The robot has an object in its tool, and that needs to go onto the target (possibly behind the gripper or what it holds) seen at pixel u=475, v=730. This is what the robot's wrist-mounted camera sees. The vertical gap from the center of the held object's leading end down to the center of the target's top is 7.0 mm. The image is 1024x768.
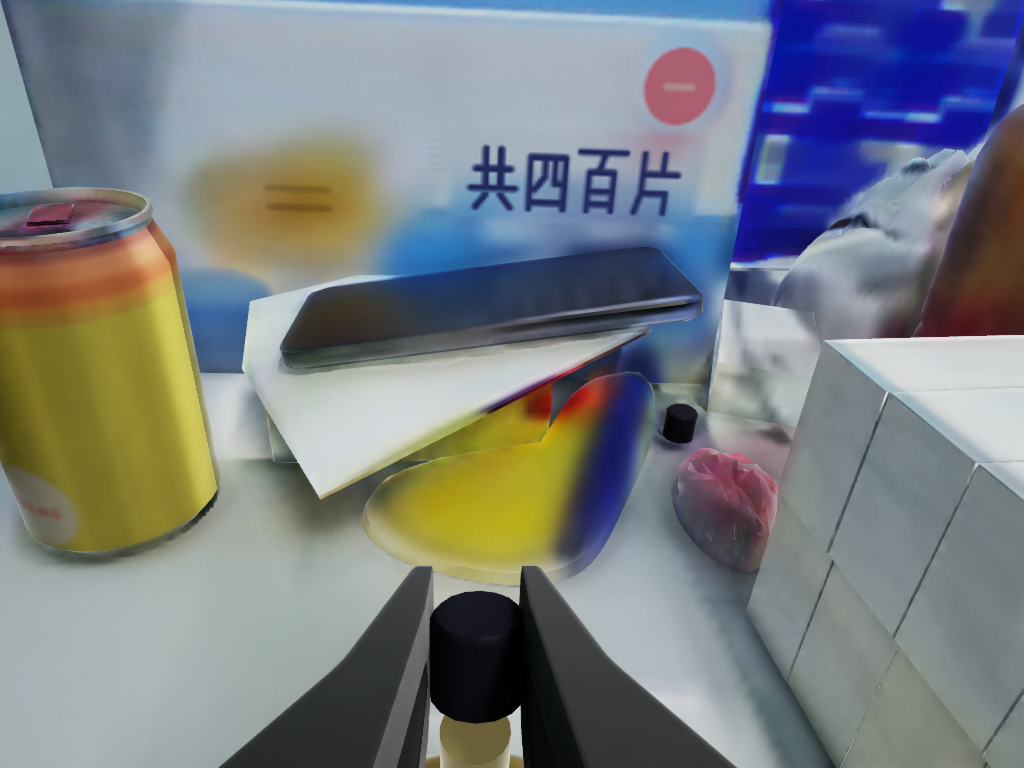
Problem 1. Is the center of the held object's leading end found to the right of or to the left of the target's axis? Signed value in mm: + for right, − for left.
0.2
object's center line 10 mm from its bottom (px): [478, 636]
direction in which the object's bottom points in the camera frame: [-0.03, 0.98, 0.22]
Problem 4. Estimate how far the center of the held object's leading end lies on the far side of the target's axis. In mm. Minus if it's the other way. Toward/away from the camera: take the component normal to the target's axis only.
1.7
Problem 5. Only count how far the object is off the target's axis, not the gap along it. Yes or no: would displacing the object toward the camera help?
Yes
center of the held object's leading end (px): [477, 692]
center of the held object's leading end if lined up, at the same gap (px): [476, 702]
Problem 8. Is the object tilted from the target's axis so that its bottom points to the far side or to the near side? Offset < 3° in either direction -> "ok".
near side
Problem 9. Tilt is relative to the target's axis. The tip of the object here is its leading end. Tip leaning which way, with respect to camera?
Toward the camera.
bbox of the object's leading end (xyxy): [429, 663, 525, 726]
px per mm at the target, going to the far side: 5.8
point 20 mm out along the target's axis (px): [477, 644]
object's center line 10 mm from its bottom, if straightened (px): [478, 649]
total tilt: 16°
